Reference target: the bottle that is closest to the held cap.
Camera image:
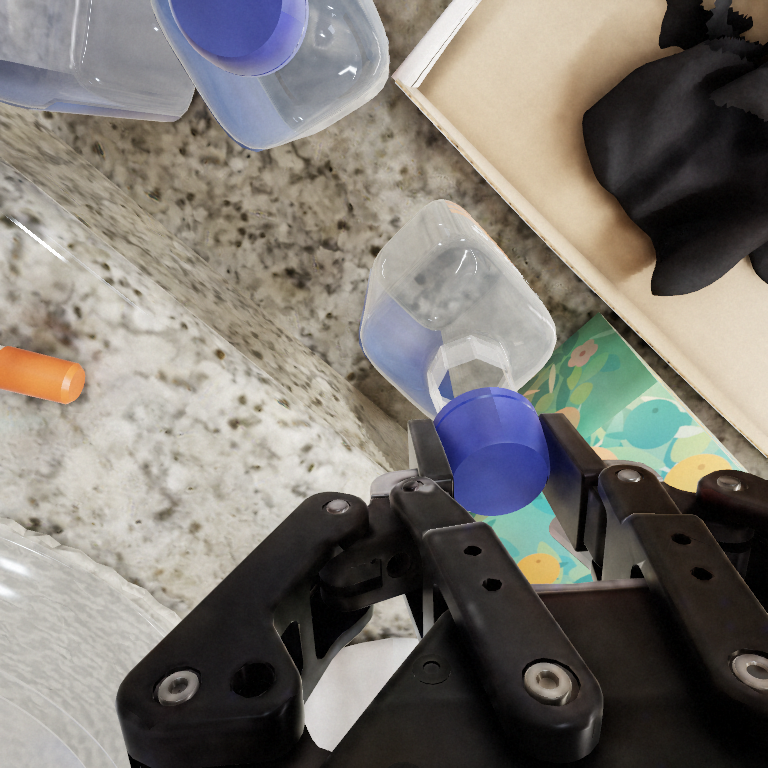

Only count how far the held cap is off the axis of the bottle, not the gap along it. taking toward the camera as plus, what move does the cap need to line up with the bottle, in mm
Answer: +8.6 mm

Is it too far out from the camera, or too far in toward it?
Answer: Too far out from the camera, 8.6 mm.

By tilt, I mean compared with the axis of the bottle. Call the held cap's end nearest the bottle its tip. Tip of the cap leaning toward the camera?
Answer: Yes
